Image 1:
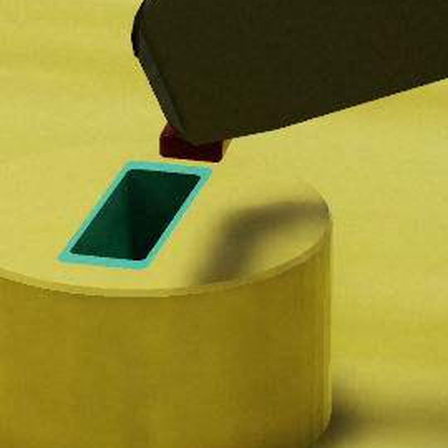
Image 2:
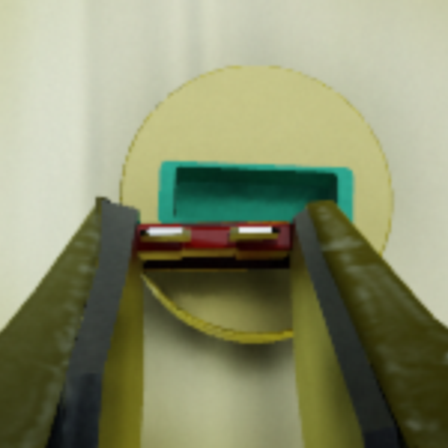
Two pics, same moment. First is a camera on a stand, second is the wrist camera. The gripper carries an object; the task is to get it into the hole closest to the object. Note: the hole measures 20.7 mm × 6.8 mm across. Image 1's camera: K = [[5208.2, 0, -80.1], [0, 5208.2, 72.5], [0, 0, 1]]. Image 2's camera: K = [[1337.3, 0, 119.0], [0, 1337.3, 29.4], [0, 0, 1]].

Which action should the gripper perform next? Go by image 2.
Turn the object 3° clockwise, as seen from its top. Shift the object 6.2 mm to the right and 7.9 mm toward the top of the picture. Then slide it straight in.
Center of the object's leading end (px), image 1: (210, 122)
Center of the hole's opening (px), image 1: (136, 213)
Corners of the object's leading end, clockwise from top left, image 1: (200, 81), (261, 87), (221, 165), (157, 158)
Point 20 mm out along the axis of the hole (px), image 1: (136, 1)
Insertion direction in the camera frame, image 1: [0.02, 0.94, 0.35]
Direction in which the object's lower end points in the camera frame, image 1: [-0.01, 0.94, 0.35]
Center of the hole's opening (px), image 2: (255, 195)
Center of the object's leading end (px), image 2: (207, 247)
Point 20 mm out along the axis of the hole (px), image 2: (261, 168)
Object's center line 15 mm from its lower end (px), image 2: (209, 234)
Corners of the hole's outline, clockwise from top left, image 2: (175, 165), (338, 172), (337, 226), (173, 219)
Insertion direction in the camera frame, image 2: [0.06, 0.27, 0.96]
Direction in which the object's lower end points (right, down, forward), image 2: [0.05, 0.25, 0.97]
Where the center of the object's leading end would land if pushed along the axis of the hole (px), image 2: (207, 258)
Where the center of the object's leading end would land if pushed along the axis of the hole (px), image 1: (210, 247)
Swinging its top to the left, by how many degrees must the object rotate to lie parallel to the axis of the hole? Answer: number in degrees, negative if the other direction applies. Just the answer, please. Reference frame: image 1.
2
